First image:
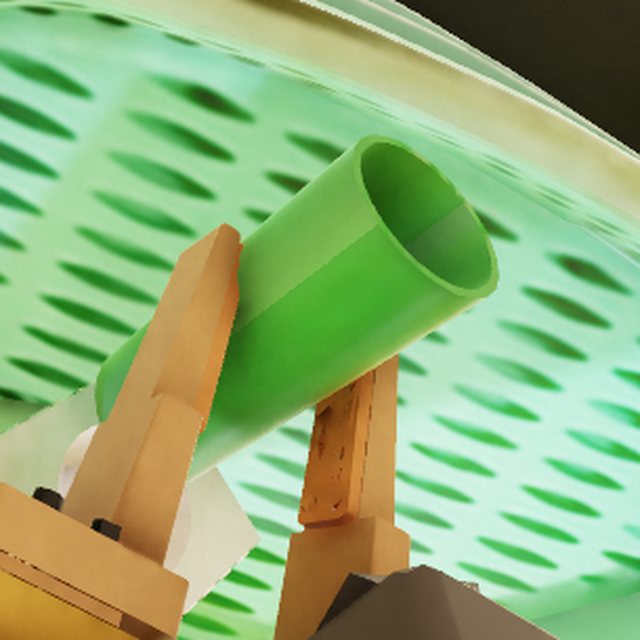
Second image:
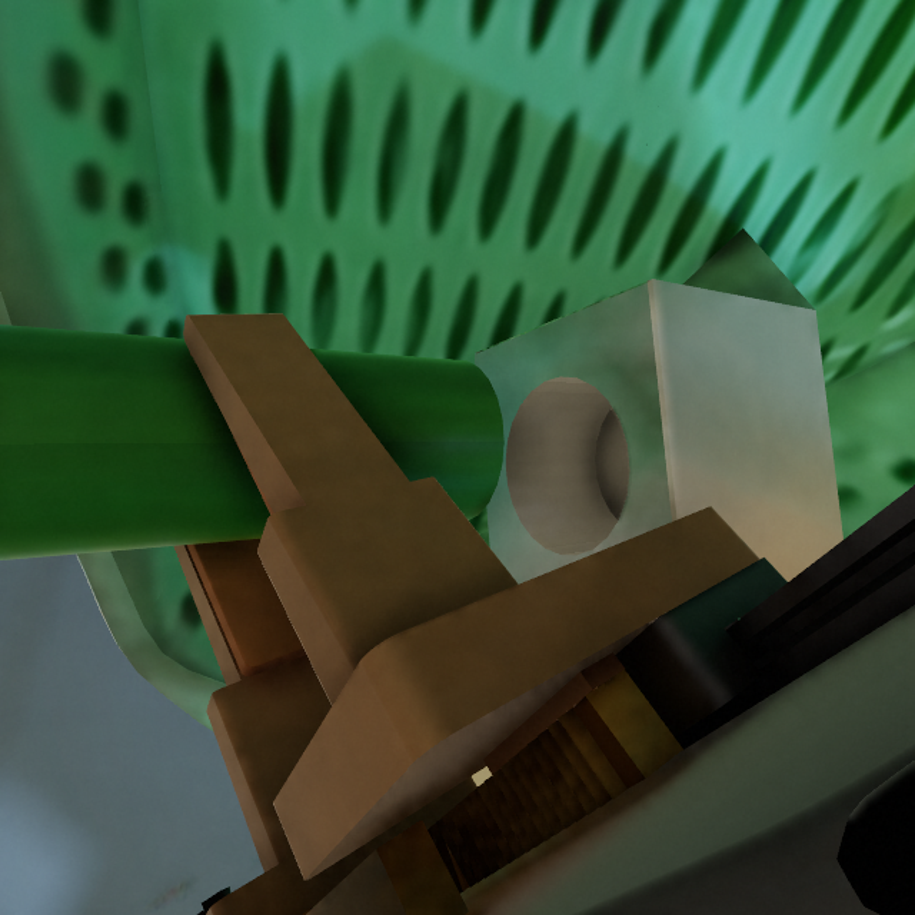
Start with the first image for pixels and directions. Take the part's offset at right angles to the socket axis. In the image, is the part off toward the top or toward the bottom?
Top
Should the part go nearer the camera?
Yes
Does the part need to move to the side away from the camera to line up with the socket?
No
